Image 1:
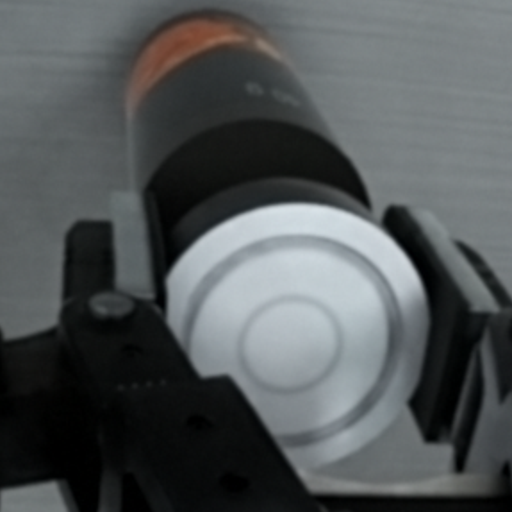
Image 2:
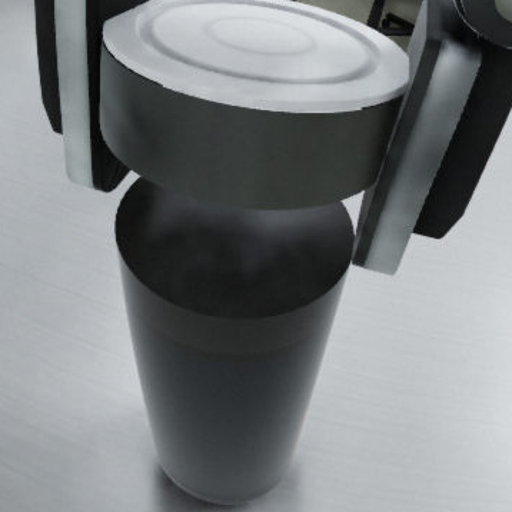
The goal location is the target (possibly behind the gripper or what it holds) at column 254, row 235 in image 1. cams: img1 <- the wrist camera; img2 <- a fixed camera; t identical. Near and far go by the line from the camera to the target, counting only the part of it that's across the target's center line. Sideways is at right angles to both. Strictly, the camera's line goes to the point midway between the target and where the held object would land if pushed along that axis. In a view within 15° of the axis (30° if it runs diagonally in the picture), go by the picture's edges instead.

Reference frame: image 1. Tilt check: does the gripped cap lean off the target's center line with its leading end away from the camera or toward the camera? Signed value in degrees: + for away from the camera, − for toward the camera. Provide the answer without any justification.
5
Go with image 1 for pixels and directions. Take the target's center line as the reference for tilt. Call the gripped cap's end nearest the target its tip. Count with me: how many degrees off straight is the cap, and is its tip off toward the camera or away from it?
5 degrees, away from the camera.
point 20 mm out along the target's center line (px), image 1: (271, 291)
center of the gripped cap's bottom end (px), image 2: (247, 121)
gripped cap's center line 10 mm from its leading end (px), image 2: (257, 53)
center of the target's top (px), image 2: (235, 220)
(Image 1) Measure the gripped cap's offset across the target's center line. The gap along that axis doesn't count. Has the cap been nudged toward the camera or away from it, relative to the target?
Away from it
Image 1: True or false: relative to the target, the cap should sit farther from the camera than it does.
False
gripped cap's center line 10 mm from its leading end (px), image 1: (287, 337)
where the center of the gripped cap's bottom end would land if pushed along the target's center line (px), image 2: (236, 231)
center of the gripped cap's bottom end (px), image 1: (276, 310)
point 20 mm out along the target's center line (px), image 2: (245, 119)
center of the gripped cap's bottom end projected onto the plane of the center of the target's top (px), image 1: (258, 249)
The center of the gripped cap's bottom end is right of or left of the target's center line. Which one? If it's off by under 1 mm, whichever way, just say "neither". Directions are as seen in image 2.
neither
